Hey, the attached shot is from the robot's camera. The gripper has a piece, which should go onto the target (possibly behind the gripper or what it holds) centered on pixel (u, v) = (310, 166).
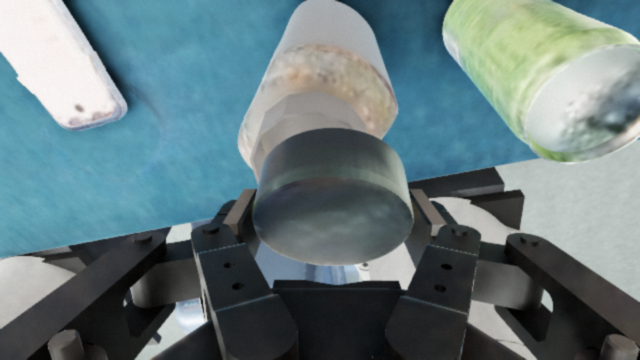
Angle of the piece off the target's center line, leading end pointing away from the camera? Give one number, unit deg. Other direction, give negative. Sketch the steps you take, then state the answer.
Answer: Leading end at [332, 181]
20 mm back along its center line: [332, 220]
If it were straight, that would be at [332, 213]
The difference has a component of 7.8 px farther from the camera
At about 1.9 px/mm, that's 7.8 / 1.9 = 4.1 mm
Its tail end leans asin(4.1 / 20) = 12° that way, so its leading end points closer to the camera
=> -12
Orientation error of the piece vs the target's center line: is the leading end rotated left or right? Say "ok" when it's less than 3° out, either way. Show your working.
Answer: Leading end at [332, 181]
20 mm back along its center line: [332, 220]
If it were straight, that would be at [332, 213]
The difference has a component of 1.3 px right
At about 2.58 px/mm, that's 1.3 / 2.58 = 0.5 mm
Its tail end leans asin(0.5 / 20) = 1° that way, so its leading end points left
=> ok
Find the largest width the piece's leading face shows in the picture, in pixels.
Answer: 144 px
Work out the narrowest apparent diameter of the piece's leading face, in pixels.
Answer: 94 px
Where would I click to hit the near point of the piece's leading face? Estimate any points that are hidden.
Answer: [337, 127]
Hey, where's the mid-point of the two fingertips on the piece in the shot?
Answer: [332, 211]
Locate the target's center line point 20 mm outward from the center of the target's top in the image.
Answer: [307, 194]
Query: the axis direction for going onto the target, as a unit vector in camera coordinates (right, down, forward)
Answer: [0.03, -0.60, 0.80]
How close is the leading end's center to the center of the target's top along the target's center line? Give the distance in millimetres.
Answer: 11.8 mm
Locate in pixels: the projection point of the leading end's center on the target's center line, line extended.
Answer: [309, 182]
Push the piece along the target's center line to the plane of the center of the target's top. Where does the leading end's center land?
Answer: [332, 165]
